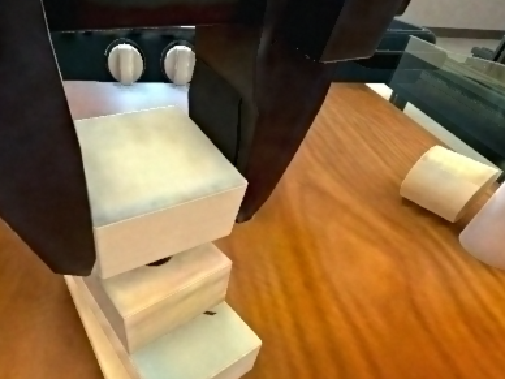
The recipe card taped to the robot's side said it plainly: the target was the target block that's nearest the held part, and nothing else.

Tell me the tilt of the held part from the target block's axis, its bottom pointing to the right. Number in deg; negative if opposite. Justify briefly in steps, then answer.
Bottom at (143, 209)
10 mm back along its center line: (144, 175)
If it were straight, that would be at (140, 171)
The difference has a component of 3.3 px to the right
At about 4.83 px/mm, that's 3.3 / 4.83 = 0.7 mm
Its back end leans asin(0.7 / 10) = 4° that way, so its bottom points to the left
Answer: -4
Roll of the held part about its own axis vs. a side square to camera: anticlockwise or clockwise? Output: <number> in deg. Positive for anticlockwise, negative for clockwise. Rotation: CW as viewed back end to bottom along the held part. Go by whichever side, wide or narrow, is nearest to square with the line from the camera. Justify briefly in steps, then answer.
Across its bottom, its midline runs from (77, 228) to (199, 193)
Square to the camera, that would run from (74, 206) to (207, 213)
So it's rolled about 25° anticlockwise
Answer: 25
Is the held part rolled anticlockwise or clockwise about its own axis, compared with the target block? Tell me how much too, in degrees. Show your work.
Across its bottom, its midline runs from (77, 228) to (199, 193)
Matched to the target block, that would run from (79, 233) to (196, 190)
So it's rolled about 6° clockwise
Answer: clockwise, 6°
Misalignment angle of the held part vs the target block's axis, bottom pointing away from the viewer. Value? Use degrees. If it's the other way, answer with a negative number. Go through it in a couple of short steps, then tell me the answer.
If it were straight, the held part would be seen about 53° from end-on
It's seen about 45° from end-on
Its back end leans 53 - 45 = 8° toward the viewer, so its bottom points away from the viewer
Answer: 8
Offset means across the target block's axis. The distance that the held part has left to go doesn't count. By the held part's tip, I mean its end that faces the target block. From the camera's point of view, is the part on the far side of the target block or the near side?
The far side
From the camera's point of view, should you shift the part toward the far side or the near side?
The near side
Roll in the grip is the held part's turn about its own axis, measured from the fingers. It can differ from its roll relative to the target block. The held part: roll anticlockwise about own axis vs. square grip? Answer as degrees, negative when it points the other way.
0
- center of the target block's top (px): (150, 250)
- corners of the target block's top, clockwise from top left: (70, 239), (170, 202), (234, 261), (122, 319)
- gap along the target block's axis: 11.0 mm
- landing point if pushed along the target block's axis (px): (145, 244)
